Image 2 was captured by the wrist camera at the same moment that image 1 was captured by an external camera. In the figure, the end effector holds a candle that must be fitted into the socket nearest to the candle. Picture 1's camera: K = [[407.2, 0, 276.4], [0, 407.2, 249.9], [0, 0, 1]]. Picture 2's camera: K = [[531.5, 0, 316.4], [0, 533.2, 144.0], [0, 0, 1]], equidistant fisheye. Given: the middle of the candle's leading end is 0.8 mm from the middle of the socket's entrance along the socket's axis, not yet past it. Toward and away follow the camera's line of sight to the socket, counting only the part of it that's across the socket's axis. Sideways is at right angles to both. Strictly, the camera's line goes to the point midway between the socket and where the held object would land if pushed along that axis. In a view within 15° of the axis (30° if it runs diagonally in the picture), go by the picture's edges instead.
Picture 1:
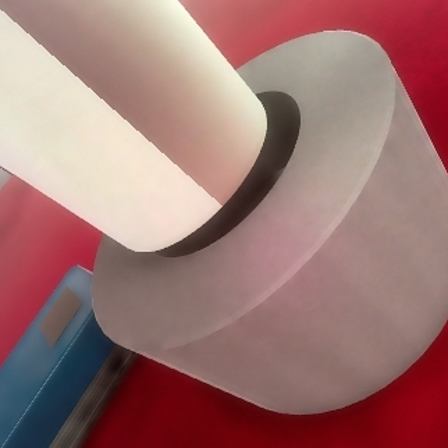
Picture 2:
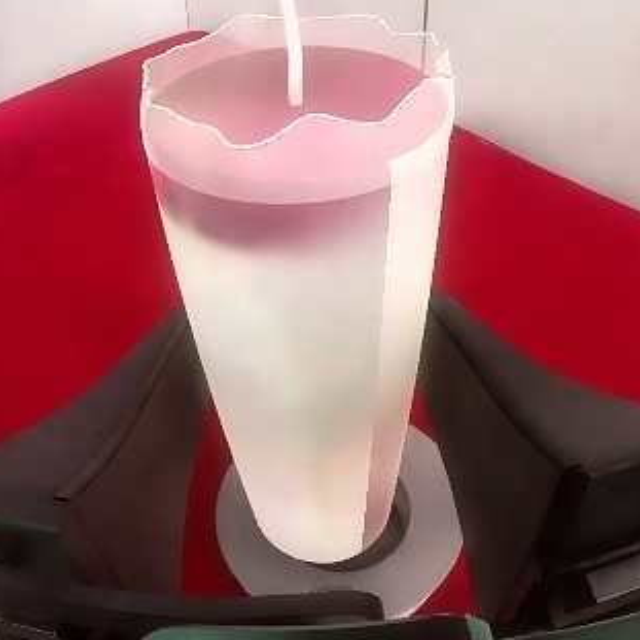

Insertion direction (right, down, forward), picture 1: [0.58, 0.51, 0.63]
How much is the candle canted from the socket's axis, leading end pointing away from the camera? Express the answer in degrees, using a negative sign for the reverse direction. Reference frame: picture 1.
-1
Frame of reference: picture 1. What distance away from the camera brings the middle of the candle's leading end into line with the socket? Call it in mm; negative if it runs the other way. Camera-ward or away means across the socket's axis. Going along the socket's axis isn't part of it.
-6
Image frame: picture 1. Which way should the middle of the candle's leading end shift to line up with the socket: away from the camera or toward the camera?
Toward
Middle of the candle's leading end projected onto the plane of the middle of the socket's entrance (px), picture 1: [194, 175]
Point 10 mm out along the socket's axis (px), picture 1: [184, 140]
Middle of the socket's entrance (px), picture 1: [214, 169]
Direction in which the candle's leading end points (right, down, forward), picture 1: [0.59, 0.53, 0.61]
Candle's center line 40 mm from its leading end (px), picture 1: [44, 39]
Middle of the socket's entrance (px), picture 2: [341, 509]
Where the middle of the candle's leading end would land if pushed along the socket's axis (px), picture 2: [322, 503]
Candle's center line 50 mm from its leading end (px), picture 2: [317, 441]
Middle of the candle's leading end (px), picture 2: [321, 502]
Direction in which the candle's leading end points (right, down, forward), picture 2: [0.03, 0.87, 0.50]
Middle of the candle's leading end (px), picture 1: [192, 173]
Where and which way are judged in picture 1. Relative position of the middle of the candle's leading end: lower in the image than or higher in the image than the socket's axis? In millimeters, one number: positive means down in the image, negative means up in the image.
+4
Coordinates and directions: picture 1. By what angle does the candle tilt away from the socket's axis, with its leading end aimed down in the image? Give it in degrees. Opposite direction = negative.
+1
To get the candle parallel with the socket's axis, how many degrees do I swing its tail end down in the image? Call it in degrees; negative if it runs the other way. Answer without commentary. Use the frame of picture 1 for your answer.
+1
